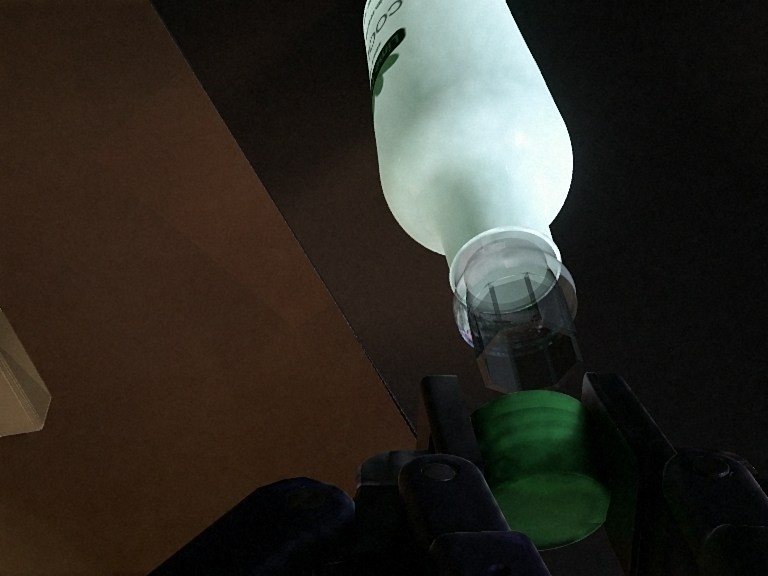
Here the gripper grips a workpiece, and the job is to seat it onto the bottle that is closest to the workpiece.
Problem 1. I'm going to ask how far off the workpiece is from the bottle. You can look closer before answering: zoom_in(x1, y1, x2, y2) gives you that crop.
zoom_in(380, 286, 670, 576)
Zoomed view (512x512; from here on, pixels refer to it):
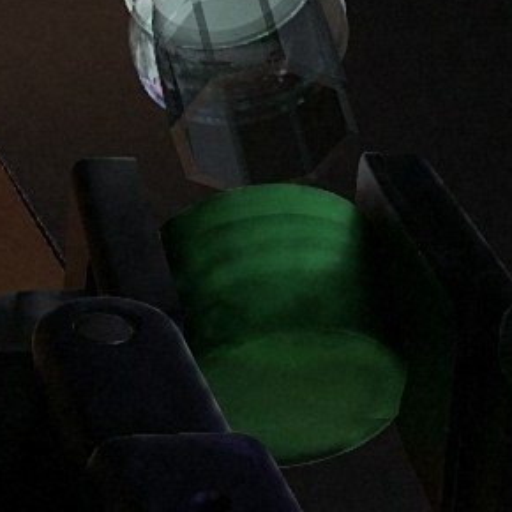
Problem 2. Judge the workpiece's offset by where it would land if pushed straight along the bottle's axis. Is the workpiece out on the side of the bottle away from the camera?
Yes
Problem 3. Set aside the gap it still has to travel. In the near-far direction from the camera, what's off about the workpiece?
It's too far from the camera.
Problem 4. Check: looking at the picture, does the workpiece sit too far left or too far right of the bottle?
Too far left
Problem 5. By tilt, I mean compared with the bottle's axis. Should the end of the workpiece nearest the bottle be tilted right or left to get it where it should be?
left
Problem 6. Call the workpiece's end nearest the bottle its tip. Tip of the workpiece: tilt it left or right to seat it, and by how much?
Left by 3°
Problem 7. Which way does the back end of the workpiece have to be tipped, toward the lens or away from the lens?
Toward the lens
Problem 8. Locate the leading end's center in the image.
[256, 258]
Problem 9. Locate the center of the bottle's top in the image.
[265, 130]
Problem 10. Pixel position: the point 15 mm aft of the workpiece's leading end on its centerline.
[280, 382]
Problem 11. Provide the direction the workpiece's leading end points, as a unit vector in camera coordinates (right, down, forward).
[-0.04, -0.69, 0.72]
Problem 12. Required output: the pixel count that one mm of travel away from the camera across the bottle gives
6.3
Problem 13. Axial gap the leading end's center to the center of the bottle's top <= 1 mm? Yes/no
No
